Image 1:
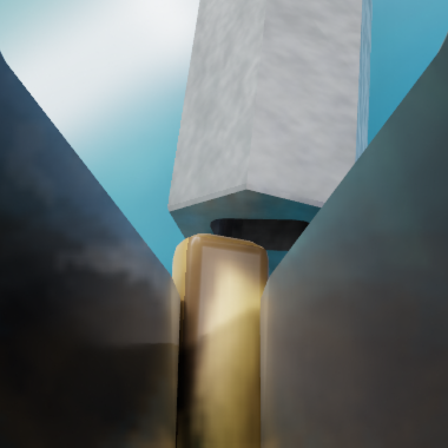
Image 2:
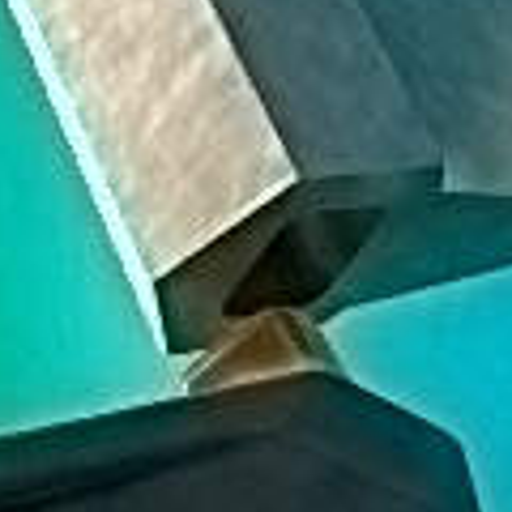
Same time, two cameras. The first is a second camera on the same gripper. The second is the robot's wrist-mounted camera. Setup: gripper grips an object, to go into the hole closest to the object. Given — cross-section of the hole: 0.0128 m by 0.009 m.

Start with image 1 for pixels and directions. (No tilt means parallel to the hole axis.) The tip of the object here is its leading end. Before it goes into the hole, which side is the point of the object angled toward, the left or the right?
It's angled toward the left.
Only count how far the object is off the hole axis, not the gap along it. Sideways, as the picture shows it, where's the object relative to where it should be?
Too far left
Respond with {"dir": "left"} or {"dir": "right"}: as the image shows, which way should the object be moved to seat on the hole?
{"dir": "right"}
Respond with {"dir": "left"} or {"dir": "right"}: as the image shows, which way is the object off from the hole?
{"dir": "left"}
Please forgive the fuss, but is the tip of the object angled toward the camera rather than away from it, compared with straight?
Yes
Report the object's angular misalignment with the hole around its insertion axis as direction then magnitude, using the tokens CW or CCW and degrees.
CW 35
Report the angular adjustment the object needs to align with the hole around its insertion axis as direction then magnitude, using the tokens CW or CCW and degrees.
CCW 35
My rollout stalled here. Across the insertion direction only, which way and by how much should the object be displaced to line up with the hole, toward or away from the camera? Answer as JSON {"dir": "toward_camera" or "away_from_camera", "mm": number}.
{"dir": "away_from_camera", "mm": 4}
